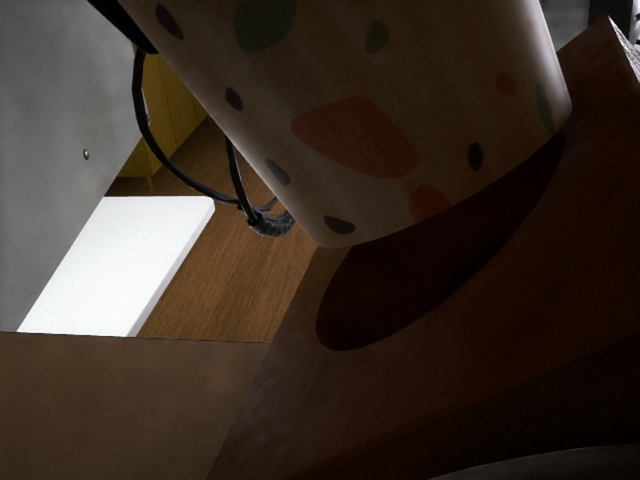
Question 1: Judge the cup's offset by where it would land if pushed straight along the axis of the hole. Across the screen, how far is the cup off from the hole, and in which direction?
9 mm to the right

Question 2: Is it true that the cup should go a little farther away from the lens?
Yes

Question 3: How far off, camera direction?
2 mm too close to the camera.

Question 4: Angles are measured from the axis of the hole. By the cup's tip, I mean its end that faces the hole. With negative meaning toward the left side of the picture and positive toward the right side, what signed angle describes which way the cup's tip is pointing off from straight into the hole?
-13.9°
